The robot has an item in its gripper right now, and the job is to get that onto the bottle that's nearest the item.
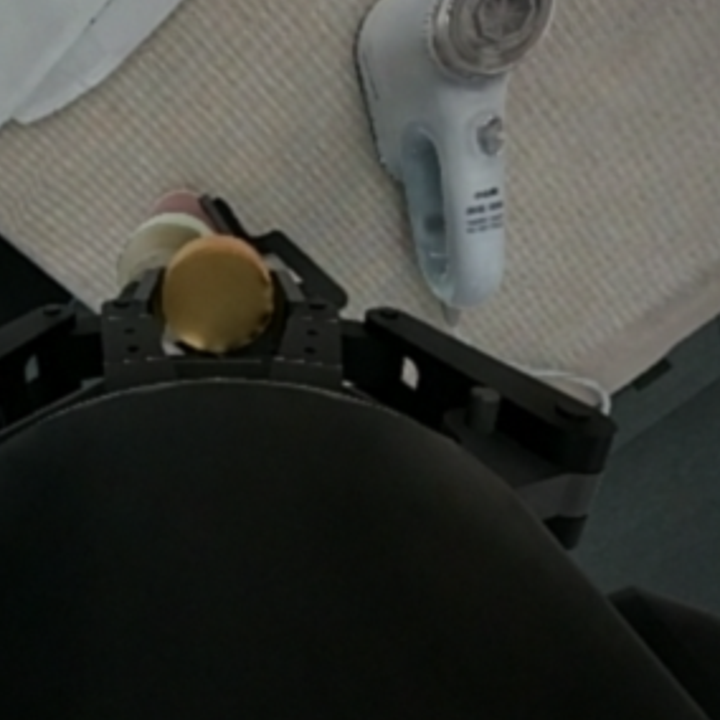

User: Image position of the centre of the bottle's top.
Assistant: (163, 306)
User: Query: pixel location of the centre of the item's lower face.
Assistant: (217, 285)
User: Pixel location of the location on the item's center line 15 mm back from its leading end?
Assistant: (217, 298)
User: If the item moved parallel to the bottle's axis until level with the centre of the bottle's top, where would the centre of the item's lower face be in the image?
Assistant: (216, 280)
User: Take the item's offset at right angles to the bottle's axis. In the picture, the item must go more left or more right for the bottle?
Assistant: More left
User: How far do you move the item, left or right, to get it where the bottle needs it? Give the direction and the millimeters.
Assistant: 20 mm left
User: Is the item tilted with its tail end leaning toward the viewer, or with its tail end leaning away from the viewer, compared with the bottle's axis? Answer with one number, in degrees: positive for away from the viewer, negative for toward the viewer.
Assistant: -0.8
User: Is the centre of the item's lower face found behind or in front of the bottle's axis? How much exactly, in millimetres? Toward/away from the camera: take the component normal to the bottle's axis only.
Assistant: In front, 15 mm
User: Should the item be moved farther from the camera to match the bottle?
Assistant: Yes
